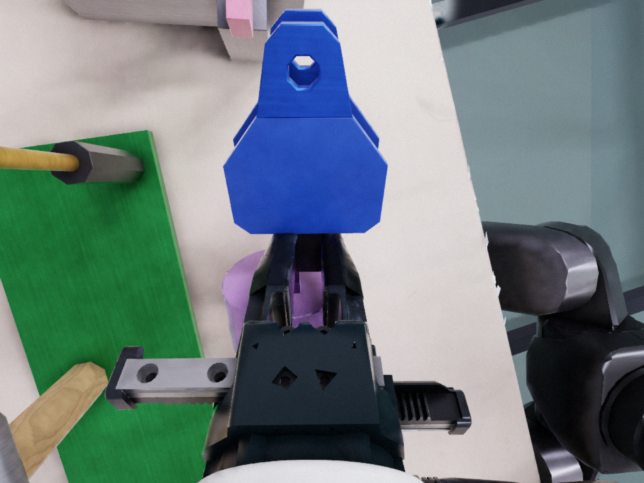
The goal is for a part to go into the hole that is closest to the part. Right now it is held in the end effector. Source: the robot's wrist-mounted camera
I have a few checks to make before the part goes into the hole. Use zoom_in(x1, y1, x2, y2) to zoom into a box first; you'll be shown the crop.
zoom_in(170, 40, 490, 360)
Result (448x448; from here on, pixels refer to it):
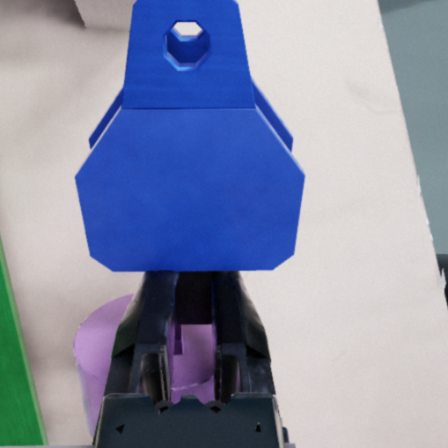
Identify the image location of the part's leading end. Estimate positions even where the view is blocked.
(194, 300)
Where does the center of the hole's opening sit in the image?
(160, 332)
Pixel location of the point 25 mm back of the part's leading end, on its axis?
(193, 243)
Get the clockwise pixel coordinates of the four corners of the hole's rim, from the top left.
(140, 312), (180, 310), (184, 354), (138, 357)
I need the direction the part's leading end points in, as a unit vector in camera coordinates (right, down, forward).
[-0.01, 0.75, 0.66]
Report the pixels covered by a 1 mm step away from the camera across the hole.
1.6
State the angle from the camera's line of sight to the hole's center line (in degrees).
55
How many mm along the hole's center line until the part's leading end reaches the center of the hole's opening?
13 mm
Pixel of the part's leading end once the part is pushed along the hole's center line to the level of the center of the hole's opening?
(195, 330)
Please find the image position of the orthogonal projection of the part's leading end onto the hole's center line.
(158, 302)
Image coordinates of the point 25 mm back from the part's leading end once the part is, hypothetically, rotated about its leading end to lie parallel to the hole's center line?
(193, 235)
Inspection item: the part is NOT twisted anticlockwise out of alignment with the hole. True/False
True
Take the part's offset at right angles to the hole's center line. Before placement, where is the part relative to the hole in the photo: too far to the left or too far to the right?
It's too far to the right.
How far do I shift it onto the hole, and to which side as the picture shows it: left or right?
12 mm to the left
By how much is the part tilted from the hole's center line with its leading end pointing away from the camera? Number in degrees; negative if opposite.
11
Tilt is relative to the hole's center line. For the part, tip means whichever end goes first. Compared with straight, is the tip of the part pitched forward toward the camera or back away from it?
The tip is pitched back away from the camera.
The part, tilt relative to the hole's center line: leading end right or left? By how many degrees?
1° right
